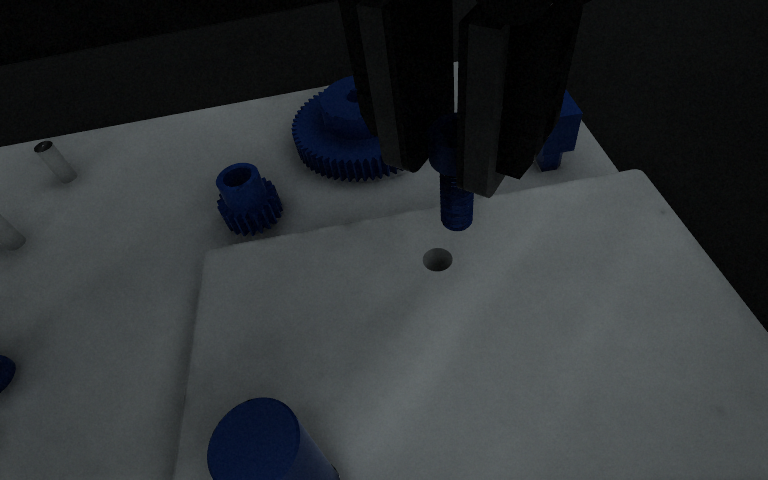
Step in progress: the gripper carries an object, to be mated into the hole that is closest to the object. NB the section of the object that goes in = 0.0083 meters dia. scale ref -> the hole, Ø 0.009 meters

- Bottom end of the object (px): (456, 219)
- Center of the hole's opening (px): (437, 259)
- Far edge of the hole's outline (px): (437, 247)
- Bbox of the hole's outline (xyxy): [422, 247, 452, 270]
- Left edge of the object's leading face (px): (440, 220)
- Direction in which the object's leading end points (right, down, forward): [0.12, 0.64, 0.75]
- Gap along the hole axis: 24.0 mm
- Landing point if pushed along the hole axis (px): (457, 274)
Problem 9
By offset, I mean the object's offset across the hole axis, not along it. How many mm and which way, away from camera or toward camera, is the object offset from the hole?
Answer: 5.9 mm toward the camera.
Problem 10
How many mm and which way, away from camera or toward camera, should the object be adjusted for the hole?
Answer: 5.9 mm away from the camera.
